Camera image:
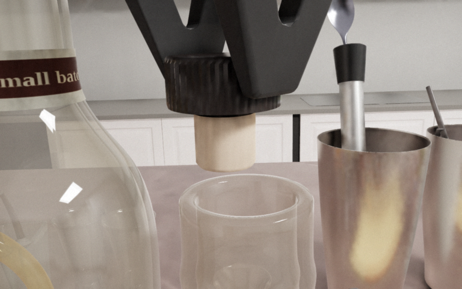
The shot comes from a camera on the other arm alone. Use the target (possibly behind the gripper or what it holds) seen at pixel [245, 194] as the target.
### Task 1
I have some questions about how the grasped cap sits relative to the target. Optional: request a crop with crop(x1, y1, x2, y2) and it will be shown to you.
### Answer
crop(110, 0, 360, 250)
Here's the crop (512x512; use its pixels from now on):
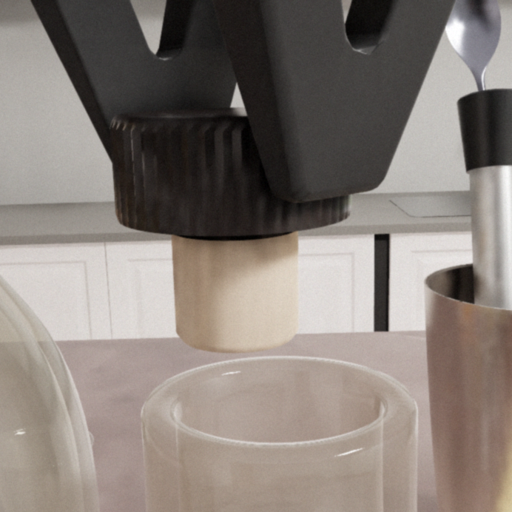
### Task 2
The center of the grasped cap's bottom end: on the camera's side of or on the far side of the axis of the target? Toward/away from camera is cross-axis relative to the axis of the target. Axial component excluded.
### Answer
Far side
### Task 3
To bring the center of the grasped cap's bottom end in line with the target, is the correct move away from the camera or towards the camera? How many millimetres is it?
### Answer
Towards, 14 mm
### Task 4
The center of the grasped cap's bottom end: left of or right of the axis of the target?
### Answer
Left
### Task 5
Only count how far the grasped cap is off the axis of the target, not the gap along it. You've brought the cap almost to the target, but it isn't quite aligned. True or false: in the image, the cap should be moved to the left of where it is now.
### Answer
False
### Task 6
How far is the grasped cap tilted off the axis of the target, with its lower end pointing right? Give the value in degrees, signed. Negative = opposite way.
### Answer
0
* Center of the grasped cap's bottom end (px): [237, 335]
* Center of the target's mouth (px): [278, 398]
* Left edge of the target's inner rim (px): [173, 401]
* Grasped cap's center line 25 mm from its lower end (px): [231, 131]
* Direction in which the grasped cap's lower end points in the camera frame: [0.02, 0.97, 0.26]
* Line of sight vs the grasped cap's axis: 72°
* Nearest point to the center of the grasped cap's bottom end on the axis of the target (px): [277, 371]
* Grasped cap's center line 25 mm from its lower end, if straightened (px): [230, 131]
